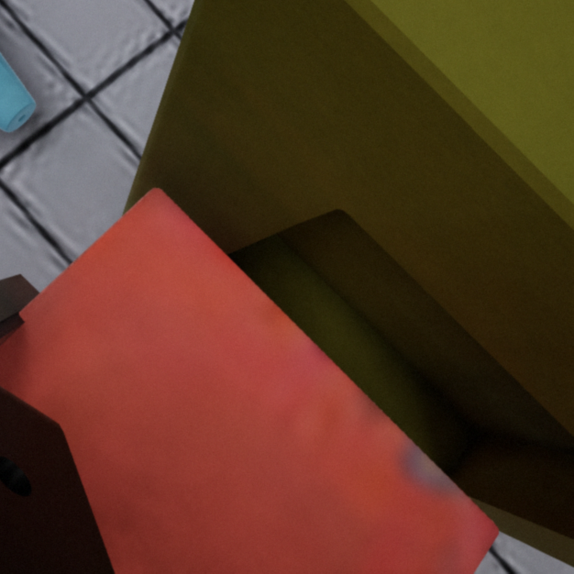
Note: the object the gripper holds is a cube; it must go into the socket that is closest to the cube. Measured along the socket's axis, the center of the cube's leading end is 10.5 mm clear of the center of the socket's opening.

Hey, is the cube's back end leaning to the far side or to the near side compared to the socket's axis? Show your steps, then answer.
If it were straight, the cube would be seen about 81° from end-on
It's seen about 79° from end-on
Its back end leans 81 - 79 = 2° to the near side, so its leading end points to the far side
Answer: near side
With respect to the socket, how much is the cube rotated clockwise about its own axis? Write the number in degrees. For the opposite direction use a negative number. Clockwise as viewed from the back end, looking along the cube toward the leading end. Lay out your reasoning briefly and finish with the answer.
Across its leading end, its midline runs from (130, 220) to (392, 485)
Matched to the socket, that would run from (129, 220) to (393, 485)
So it's rolled about 1° clockwise
Answer: 1
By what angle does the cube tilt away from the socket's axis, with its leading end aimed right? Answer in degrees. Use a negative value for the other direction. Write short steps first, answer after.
Leading end at (263, 354)
30 mm back along its center line: (151, 480)
If it were straight, that would be at (153, 482)
The difference has a component of 1.7 px left
At about 5.74 px/mm, that's 1.7 / 5.74 = 0.3 mm
Its back end leans asin(0.3 / 30) = 1° that way, so its leading end points right
Answer: 1
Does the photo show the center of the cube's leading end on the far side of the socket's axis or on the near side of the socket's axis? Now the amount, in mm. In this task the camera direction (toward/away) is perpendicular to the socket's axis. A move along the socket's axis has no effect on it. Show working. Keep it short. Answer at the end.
Leading end at (263, 354), socket at (405, 389)
Gap along the axis ≈ 10.5 mm
Pushed straight in, it lands at (298, 313)
Its miss has a component of 10.2 px to the far side
Scale that way ≈ 1.35 px/mm
Offset = 10.2 / 1.35 = 7.6 mm
Answer: far side, 7.6 mm
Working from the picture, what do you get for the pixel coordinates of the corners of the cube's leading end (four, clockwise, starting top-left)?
(155, 174), (516, 541), (321, 452), (115, 245)
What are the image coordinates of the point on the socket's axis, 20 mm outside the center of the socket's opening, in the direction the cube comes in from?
(334, 482)
